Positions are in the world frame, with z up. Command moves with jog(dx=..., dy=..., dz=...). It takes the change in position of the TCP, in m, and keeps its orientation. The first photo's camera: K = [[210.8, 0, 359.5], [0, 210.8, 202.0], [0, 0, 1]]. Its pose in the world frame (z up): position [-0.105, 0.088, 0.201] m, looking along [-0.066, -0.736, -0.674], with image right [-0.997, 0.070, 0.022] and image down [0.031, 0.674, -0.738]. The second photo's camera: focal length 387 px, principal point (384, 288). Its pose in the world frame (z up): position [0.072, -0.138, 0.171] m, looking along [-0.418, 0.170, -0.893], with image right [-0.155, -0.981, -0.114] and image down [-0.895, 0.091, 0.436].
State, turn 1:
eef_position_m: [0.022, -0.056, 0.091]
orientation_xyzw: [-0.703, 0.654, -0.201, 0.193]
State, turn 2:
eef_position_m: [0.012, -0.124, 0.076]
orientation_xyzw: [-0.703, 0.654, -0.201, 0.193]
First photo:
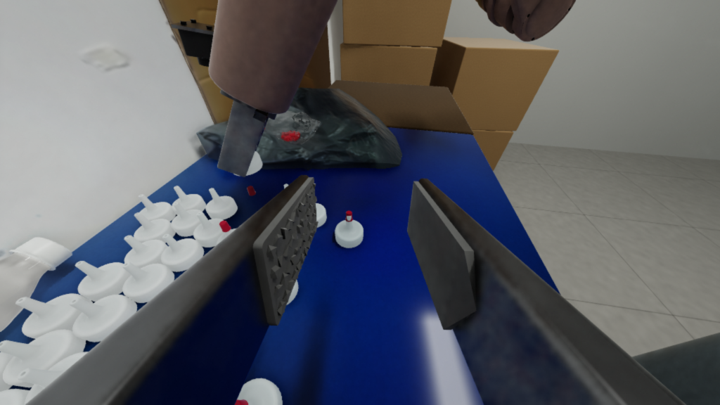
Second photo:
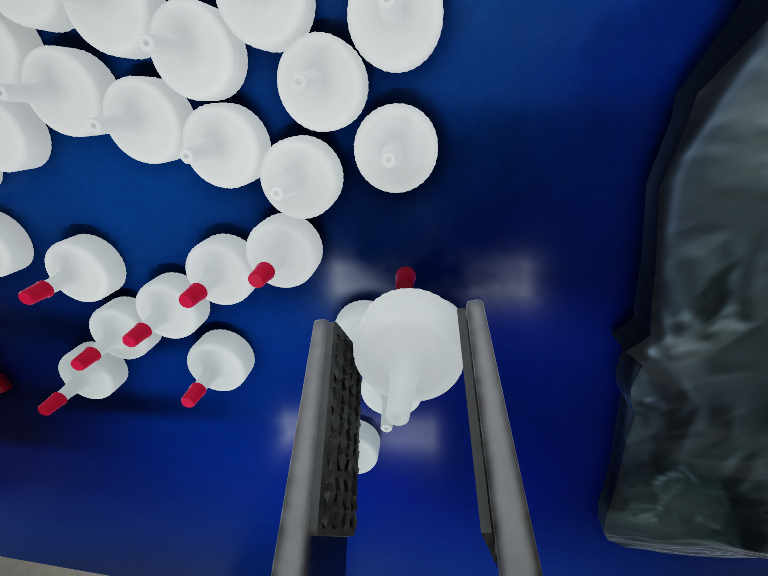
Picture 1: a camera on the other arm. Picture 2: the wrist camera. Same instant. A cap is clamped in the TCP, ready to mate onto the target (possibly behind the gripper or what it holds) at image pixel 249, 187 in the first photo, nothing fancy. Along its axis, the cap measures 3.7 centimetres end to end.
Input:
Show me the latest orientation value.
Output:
[-0.703, 0.654, -0.201, 0.193]

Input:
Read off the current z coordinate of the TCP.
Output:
0.076 m
